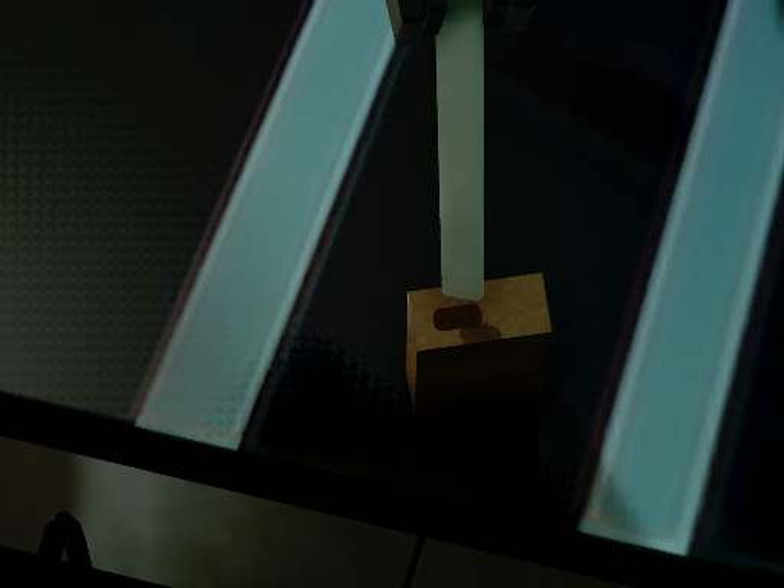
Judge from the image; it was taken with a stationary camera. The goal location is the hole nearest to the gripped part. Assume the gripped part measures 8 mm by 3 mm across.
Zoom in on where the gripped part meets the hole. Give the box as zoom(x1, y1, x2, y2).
zoom(370, 210, 530, 370)
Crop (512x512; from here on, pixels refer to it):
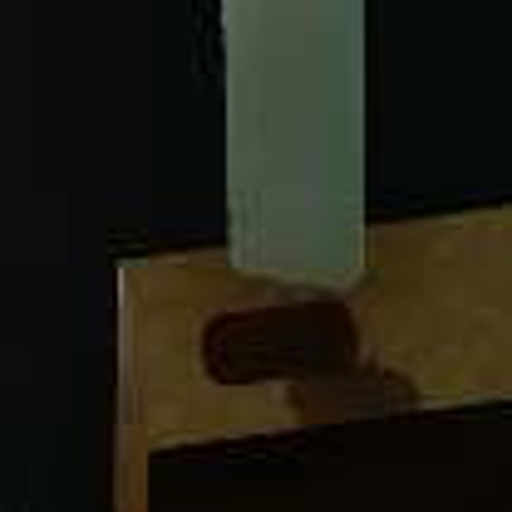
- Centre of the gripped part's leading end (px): (296,261)
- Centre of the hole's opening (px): (279,342)
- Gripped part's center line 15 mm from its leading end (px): (294,131)
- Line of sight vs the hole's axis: 15 degrees
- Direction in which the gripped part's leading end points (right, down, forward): [0.03, 0.51, 0.86]

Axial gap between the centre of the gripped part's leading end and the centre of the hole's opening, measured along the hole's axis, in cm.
Unclear when looking along the axis: about 0 to 1.6 cm. A look from the side would settle it.
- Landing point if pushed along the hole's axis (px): (295,275)
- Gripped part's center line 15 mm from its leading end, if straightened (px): (303,193)

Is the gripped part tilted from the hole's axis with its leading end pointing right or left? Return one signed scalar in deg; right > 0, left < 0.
3

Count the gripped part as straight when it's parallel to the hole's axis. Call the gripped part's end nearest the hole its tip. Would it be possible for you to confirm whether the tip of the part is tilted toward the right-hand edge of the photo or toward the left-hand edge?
It is tilted toward the right-hand edge.

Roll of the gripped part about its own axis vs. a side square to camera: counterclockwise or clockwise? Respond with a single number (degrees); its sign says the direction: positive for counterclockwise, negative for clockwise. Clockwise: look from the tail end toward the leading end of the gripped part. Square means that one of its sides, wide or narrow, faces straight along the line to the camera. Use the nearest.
-12

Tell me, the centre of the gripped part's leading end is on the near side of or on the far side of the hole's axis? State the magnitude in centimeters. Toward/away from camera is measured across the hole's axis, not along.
Far side, 0.4 cm

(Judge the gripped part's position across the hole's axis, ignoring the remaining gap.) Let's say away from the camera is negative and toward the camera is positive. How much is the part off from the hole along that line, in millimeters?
-4 mm

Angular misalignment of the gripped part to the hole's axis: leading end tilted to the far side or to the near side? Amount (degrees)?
Near side, 15 degrees

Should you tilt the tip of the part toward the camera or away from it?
away

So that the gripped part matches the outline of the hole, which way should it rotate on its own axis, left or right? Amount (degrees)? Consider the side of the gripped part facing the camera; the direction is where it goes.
Right, 20 degrees

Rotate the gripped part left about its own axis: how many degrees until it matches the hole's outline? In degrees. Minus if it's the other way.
-20
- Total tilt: 15 degrees
